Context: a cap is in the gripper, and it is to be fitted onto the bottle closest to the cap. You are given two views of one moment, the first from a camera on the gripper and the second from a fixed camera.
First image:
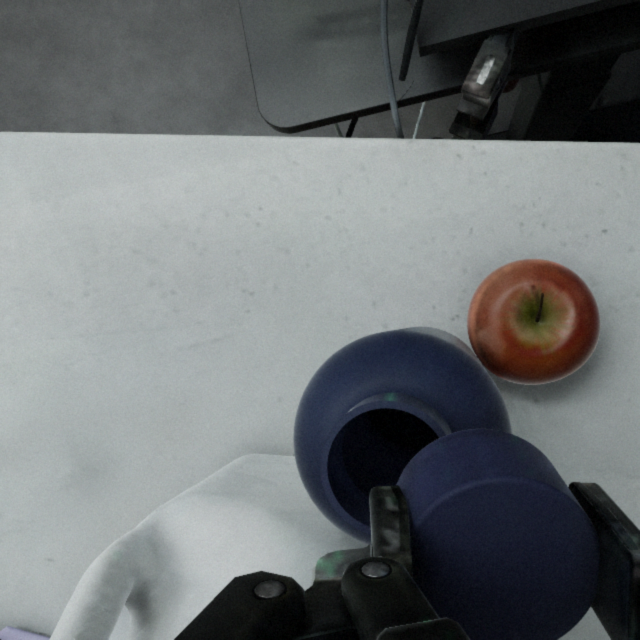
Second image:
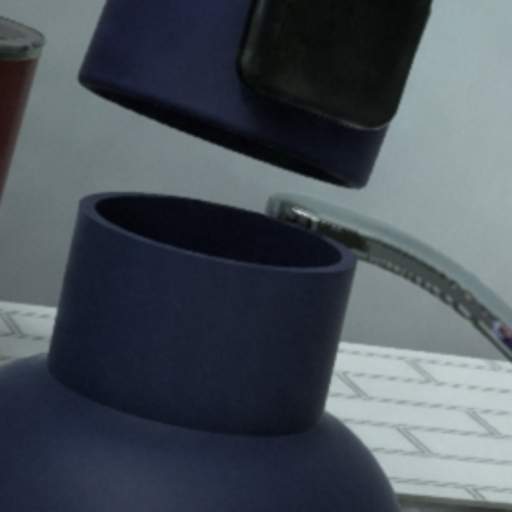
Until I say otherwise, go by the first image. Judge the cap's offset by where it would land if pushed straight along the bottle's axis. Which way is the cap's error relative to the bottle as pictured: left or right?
Right
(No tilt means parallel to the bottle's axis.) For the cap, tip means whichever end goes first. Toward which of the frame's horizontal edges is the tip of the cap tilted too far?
Toward the top edge
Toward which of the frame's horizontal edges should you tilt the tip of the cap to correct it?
Toward the bottom edge
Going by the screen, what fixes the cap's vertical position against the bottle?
Bring it higher
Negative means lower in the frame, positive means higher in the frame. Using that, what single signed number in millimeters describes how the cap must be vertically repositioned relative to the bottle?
+6.8 mm
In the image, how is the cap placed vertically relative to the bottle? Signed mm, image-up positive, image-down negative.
-6.8 mm
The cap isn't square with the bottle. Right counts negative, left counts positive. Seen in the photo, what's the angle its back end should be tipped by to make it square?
8°
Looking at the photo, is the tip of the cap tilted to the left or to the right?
To the left.
